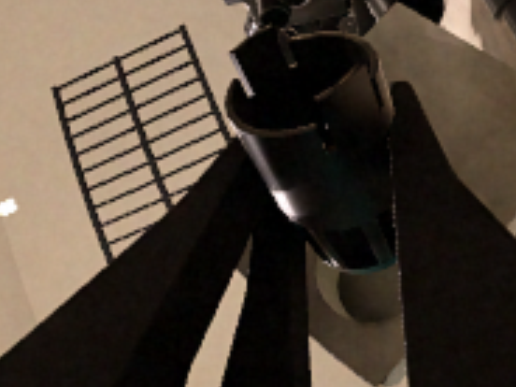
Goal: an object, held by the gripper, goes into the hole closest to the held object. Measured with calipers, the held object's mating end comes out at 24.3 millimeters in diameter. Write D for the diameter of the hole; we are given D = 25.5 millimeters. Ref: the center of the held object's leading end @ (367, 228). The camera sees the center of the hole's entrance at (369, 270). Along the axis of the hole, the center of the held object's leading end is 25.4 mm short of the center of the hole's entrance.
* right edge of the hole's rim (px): (425, 269)
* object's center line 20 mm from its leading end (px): (335, 161)
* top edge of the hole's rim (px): (371, 219)
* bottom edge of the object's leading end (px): (359, 275)
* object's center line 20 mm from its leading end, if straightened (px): (348, 199)
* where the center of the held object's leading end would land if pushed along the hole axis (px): (383, 254)
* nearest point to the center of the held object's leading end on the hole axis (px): (350, 248)

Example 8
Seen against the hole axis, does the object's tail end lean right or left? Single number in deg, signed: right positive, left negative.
-8

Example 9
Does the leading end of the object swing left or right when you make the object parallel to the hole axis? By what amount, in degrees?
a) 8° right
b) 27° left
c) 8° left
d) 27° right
c

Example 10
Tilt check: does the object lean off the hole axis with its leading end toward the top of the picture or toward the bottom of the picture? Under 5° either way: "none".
down

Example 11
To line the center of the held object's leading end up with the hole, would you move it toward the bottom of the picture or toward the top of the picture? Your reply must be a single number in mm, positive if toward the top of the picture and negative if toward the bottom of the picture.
-4

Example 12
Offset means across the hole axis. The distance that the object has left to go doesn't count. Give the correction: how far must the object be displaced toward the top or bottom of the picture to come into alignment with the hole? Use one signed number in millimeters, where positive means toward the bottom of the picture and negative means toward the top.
+4 mm
